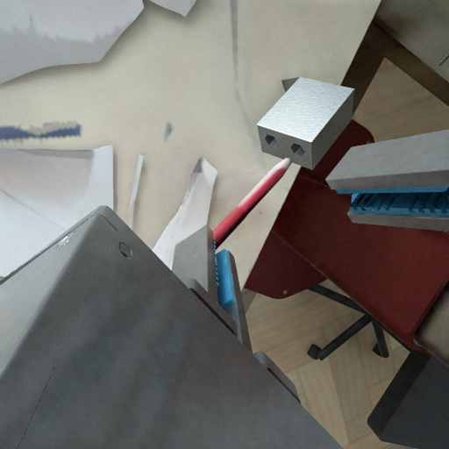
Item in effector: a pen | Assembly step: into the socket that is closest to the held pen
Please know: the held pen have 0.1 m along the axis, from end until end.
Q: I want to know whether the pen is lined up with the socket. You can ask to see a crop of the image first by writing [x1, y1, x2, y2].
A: [230, 130, 330, 230]
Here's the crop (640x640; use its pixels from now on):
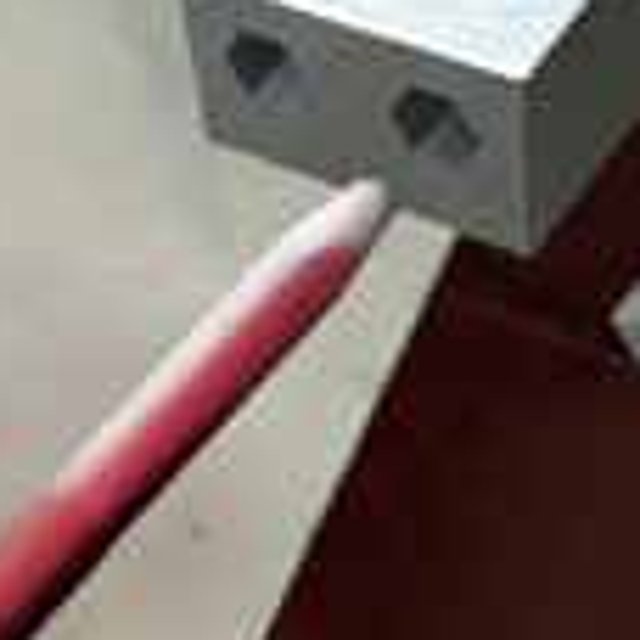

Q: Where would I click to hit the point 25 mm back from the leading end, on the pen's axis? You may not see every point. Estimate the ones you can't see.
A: (240, 346)

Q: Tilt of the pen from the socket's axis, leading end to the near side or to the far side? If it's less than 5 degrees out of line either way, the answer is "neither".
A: neither

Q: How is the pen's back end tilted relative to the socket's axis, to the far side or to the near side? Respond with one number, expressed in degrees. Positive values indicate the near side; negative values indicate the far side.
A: -2.5

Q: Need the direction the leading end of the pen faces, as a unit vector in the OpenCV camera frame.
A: [0.65, -0.69, 0.31]

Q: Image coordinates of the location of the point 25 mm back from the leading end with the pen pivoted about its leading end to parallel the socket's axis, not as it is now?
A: (254, 351)

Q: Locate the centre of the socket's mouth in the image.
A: (433, 127)

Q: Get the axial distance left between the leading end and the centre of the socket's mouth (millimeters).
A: 8.8

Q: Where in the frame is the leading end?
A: (390, 184)

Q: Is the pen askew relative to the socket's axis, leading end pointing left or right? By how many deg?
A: 3.2 degrees right

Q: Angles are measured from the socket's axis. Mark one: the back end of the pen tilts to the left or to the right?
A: left

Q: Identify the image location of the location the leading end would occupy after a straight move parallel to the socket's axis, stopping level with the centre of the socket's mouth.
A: (436, 128)

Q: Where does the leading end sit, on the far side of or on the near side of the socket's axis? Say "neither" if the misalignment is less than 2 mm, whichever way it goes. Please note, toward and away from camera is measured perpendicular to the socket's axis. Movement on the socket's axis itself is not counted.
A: neither
